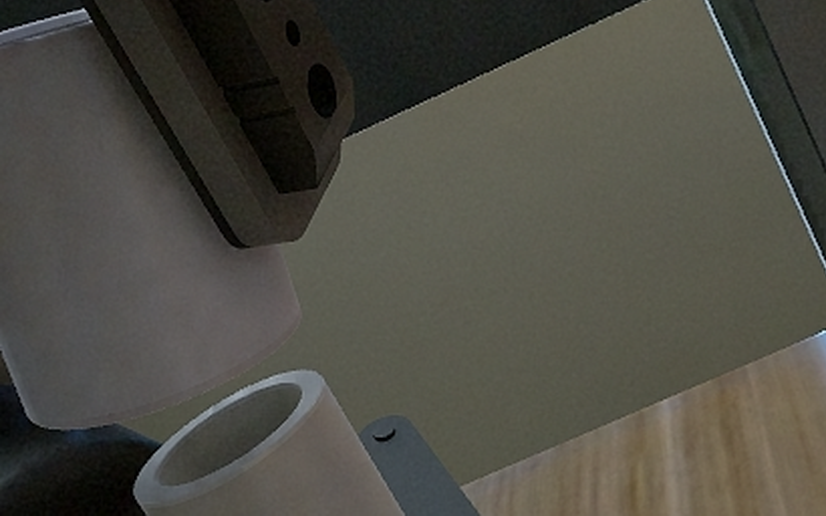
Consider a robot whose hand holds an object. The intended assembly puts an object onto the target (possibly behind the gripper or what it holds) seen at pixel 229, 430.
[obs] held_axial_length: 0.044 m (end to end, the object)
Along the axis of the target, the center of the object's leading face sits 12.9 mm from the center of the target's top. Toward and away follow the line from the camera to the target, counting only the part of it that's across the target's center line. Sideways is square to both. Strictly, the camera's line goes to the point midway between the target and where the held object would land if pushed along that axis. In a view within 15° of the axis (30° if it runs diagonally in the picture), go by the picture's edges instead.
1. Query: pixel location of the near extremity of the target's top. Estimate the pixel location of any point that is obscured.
[248, 460]
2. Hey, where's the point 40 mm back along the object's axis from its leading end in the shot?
[58, 56]
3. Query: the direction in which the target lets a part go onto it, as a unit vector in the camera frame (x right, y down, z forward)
[0.42, 0.87, 0.26]
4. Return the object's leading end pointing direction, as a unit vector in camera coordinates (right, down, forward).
[0.24, 0.94, 0.24]
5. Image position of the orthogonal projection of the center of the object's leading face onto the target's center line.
[178, 349]
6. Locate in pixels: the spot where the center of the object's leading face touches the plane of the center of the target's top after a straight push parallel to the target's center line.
[221, 443]
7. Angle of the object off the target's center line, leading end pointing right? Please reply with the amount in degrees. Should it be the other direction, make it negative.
-10
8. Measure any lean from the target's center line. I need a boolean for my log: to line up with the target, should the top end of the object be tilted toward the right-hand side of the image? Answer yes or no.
no
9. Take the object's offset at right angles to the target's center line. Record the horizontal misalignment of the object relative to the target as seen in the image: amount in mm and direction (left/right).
1.6 mm left
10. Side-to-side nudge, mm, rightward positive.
1.6 mm
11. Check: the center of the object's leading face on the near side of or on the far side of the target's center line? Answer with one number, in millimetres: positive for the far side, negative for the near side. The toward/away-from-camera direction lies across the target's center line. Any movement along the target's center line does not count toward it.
-2.4
